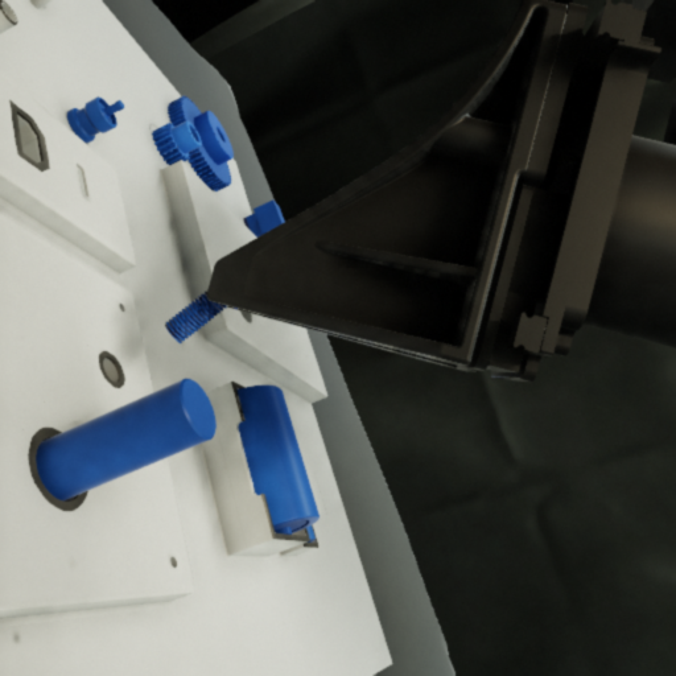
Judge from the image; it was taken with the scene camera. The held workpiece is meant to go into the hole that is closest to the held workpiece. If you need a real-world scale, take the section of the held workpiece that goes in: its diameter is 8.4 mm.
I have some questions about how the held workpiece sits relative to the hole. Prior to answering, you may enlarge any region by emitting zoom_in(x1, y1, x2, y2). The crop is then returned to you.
zoom_in(70, 260, 240, 430)
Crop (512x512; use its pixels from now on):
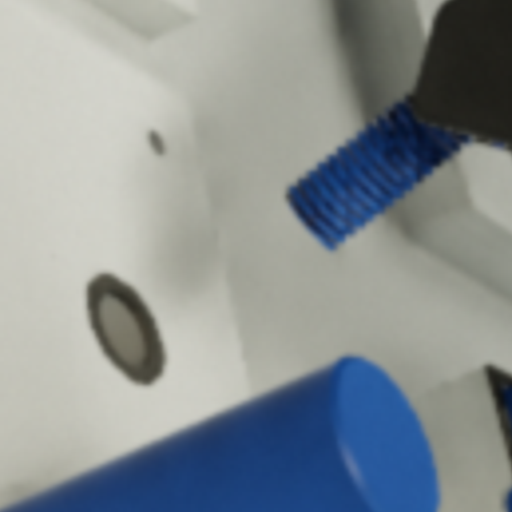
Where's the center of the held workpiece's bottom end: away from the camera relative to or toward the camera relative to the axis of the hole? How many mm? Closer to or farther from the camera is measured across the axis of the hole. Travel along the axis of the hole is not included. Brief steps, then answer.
Leading end at (309, 219), hole at (126, 329)
Gap along the axis ≈ 23.7 mm
Pushed straight in, it lands at (118, 307)
Its miss has a component of 2.2 px away from the camera
Scale that way ≈ 4.7 px/mm
Offset = 2.2 / 4.7 = 0.5 mm
So: away, 0.5 mm
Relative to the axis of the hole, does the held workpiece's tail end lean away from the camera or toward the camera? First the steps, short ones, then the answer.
If it were straight, the held workpiece would be seen about 67° from end-on
It's seen about 79° from end-on
Its tail end leans 79 - 67 = 12° away from the camera, so its leading end points toward the camera
So: away
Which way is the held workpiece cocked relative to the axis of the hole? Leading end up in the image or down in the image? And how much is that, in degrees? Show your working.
Leading end at (309, 219)
10 mm back along its center line: (384, 160)
If it were straight, that would be at (392, 181)
The difference has a component of 22.6 px up in the image
At about 9.72 px/mm, that's 22.6 / 9.72 = 2.3 mm
Its tail end leans asin(2.3 / 10) = 13° that way, so its leading end points down in the image
So: down, 13°
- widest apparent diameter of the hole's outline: 83 px
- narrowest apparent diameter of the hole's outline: 41 px
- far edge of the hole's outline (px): (145, 320)
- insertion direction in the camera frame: [-0.90, 0.39, 0.18]
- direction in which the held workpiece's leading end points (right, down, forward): [-0.79, 0.62, 0.01]
